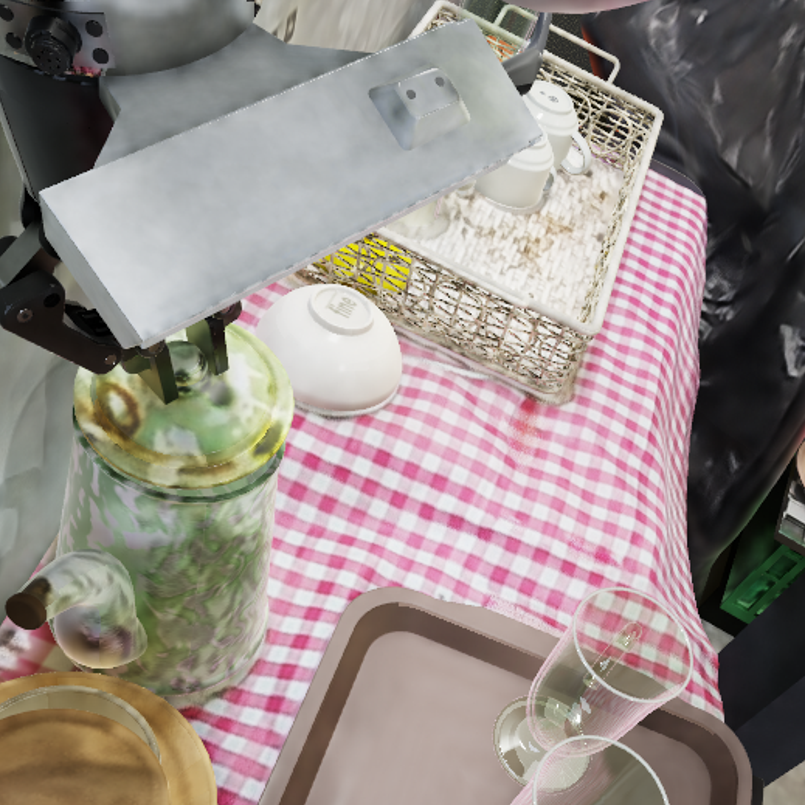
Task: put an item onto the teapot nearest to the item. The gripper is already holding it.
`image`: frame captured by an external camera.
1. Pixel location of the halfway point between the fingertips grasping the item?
[183, 373]

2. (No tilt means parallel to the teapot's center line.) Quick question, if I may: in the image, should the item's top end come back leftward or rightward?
It should come back 9° rightward.

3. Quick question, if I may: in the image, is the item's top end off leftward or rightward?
It is off 9° leftward.

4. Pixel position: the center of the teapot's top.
[183, 421]

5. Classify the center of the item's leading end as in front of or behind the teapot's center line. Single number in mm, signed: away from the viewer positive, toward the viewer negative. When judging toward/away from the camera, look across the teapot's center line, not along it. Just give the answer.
0

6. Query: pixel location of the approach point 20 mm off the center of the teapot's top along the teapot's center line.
[187, 392]

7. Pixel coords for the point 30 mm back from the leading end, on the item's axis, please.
[180, 361]

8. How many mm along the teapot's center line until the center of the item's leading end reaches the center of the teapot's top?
15 mm

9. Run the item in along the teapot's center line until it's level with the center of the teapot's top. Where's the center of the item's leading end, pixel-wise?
[184, 422]

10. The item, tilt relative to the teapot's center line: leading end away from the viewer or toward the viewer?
away

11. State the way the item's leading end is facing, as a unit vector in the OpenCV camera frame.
[-0.21, 0.38, 0.90]

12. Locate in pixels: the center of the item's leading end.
[186, 399]
